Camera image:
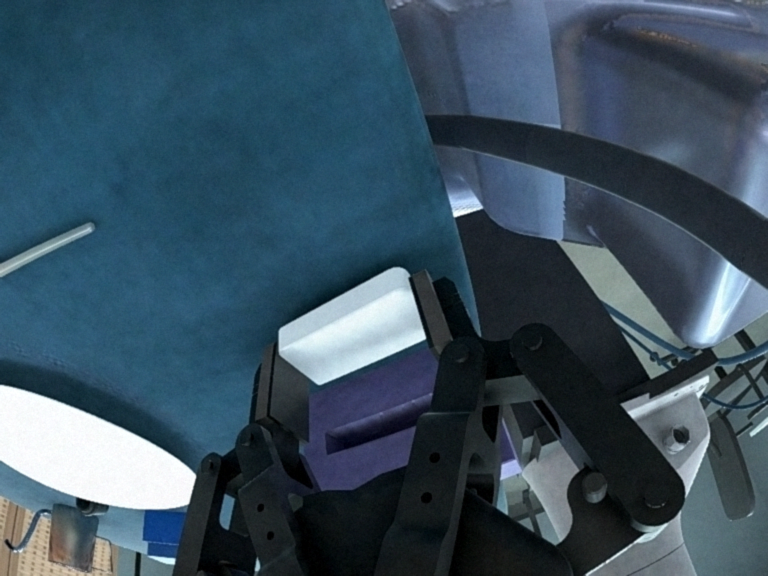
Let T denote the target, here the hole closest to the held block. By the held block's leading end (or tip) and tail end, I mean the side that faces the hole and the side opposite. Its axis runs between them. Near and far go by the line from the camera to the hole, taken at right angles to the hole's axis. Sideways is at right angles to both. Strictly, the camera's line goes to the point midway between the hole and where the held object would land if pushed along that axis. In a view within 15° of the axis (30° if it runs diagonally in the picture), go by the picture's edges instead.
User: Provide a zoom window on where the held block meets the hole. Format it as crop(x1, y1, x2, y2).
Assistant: crop(270, 230, 570, 530)
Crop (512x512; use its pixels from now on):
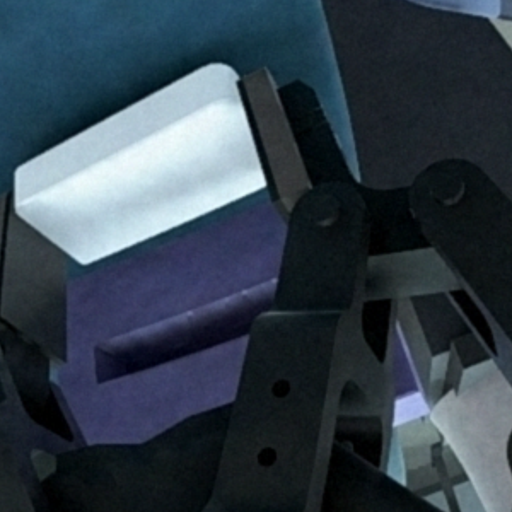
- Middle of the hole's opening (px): (184, 334)
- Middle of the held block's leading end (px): (178, 204)
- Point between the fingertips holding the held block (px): (143, 170)
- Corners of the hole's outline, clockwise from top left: (93, 344), (277, 277), (289, 319), (96, 384)
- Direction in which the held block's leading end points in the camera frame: [0.43, 0.59, 0.68]
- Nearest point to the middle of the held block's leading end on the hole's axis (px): (126, 288)
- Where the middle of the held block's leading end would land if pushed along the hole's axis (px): (228, 260)
